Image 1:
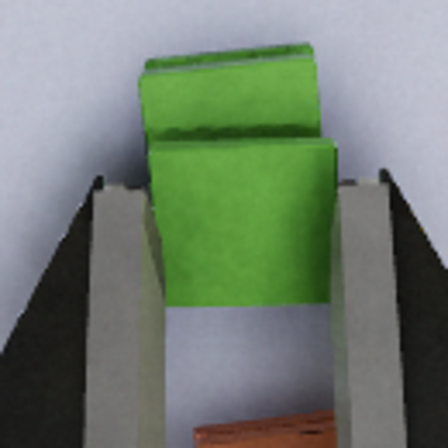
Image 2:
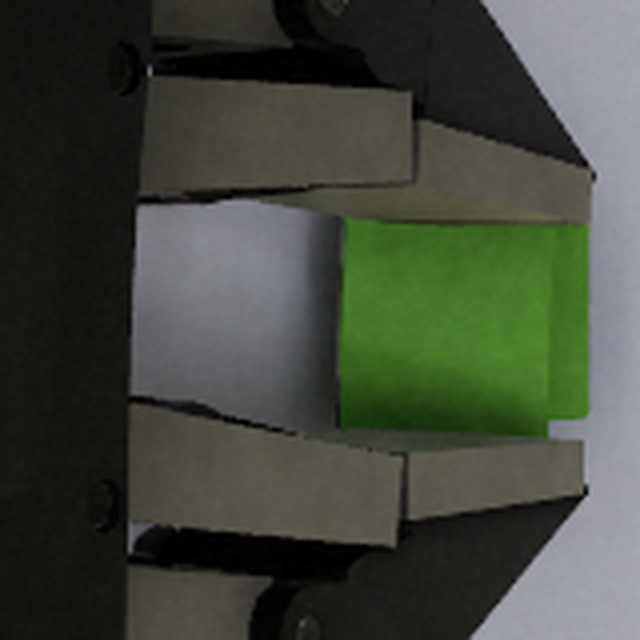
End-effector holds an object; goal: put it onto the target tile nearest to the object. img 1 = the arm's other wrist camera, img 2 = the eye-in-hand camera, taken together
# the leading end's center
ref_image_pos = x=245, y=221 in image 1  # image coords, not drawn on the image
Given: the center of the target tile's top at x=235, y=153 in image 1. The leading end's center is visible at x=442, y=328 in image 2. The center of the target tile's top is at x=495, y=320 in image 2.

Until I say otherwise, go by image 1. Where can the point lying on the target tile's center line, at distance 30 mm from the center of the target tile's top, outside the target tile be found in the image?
x=248, y=229
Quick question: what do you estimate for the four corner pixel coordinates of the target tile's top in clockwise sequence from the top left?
x=135, y=75, x=316, y=56, x=329, y=225, x=158, y=244
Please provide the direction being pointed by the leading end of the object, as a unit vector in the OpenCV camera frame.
[-0.03, -0.36, 0.93]
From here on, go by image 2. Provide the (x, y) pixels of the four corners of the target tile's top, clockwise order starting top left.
x=396, y=215, x=591, y=216, x=592, y=419, x=398, y=430
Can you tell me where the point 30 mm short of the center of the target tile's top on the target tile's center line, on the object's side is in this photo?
x=582, y=340
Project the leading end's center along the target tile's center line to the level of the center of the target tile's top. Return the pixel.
x=430, y=325
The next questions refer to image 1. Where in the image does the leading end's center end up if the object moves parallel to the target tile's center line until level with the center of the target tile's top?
x=243, y=207
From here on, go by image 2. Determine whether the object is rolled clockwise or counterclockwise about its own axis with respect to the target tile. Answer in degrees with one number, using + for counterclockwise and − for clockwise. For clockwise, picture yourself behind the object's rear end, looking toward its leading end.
-4
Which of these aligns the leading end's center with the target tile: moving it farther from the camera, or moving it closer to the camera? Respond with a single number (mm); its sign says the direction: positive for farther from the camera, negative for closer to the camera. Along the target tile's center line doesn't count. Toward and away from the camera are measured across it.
8.2
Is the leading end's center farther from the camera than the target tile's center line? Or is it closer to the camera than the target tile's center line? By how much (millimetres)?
8.2 mm closer
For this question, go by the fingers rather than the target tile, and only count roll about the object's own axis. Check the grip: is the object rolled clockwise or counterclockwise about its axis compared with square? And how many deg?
0 deg
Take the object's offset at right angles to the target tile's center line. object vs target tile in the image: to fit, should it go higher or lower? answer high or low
high
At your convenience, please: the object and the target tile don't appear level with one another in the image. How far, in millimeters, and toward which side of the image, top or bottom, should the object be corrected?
Toward the top, 2.4 mm
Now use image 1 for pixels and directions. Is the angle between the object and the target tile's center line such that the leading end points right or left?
right
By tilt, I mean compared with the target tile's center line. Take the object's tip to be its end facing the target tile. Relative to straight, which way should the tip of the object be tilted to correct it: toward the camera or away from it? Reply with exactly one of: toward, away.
away
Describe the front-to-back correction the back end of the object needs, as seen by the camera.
Leaning toward the camera
